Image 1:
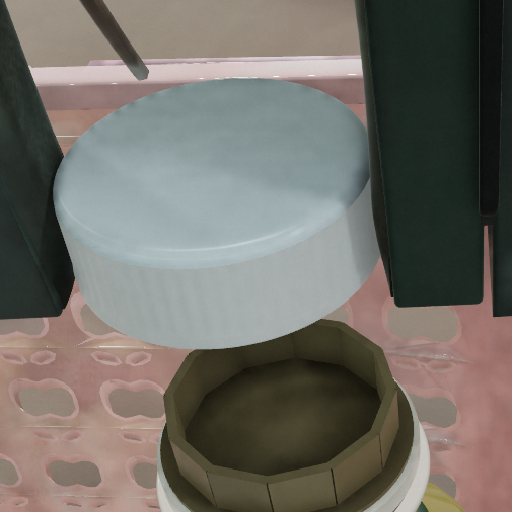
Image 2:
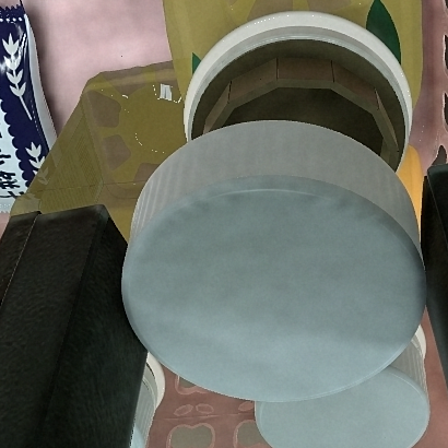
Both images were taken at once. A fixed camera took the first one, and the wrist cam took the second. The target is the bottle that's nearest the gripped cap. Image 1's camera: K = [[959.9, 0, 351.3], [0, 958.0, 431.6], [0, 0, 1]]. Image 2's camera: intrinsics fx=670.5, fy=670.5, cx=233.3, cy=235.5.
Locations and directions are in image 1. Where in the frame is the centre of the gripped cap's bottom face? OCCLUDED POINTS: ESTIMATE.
[230, 244]
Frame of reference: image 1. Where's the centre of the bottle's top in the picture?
[278, 390]
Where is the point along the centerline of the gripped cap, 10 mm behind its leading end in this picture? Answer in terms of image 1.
[215, 176]
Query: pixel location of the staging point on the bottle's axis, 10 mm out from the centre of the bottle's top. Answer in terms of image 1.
[268, 338]
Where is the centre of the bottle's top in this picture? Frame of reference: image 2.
[298, 169]
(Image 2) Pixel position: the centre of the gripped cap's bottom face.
[273, 244]
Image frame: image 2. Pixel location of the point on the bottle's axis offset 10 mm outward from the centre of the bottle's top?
[298, 203]
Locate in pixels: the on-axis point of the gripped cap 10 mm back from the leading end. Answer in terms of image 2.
[272, 294]
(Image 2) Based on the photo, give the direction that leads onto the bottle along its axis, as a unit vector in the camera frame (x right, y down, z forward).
[0.06, -0.61, 0.79]
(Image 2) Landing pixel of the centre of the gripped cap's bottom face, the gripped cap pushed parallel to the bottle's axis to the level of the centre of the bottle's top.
[275, 157]
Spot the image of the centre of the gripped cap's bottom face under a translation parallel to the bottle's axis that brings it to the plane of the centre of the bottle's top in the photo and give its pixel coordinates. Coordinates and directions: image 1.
[258, 376]
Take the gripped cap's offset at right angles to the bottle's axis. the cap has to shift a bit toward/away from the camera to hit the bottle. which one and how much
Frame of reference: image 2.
away, 2.4 mm
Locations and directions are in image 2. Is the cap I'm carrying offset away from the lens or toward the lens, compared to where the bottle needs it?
It's offset toward the lens.
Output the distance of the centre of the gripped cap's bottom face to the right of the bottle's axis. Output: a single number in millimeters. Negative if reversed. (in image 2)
-3.8
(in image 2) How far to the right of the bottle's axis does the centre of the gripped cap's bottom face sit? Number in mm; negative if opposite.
-3.8
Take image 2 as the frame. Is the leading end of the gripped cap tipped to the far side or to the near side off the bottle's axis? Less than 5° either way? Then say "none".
none
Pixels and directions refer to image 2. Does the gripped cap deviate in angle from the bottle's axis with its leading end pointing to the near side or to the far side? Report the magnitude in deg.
Near side, 1°
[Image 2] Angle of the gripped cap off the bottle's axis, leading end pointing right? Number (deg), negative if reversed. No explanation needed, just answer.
0
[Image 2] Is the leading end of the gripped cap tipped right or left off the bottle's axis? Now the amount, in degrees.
0°
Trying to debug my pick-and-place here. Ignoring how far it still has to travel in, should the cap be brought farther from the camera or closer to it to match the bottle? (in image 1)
Closer
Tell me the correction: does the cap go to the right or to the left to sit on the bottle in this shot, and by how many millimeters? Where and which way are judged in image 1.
To the right, 2.4 millimeters
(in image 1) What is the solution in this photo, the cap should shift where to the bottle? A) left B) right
B
